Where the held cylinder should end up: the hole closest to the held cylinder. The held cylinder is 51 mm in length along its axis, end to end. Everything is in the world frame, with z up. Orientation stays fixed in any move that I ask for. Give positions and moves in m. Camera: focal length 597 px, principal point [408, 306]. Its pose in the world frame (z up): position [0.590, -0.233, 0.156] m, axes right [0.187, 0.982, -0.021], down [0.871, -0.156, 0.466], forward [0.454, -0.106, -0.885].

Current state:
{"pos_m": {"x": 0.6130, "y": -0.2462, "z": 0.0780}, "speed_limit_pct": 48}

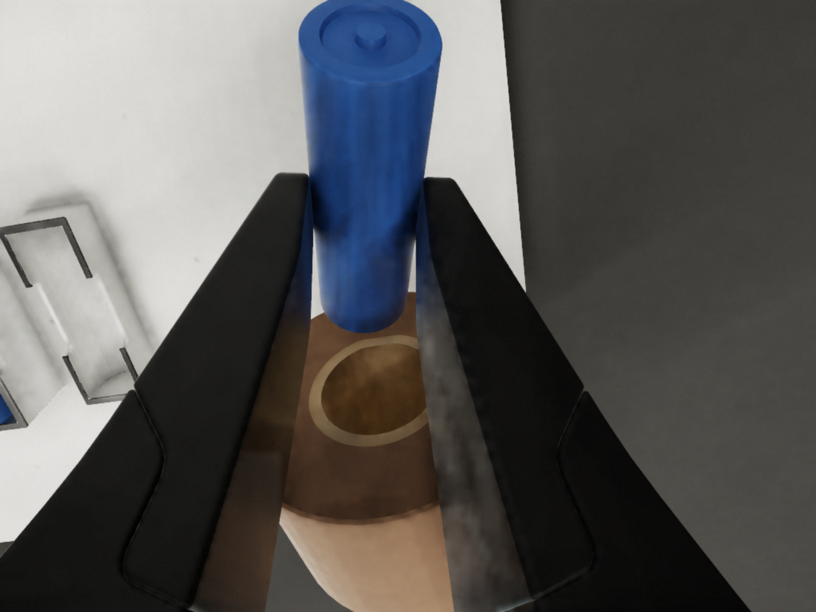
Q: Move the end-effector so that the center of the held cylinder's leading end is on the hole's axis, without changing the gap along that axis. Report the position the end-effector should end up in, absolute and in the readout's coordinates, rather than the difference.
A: {"x": 0.6150, "y": -0.2463, "z": 0.0868}
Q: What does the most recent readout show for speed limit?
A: 48%
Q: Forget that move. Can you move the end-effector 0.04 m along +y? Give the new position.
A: {"x": 0.6130, "y": -0.2062, "z": 0.0780}
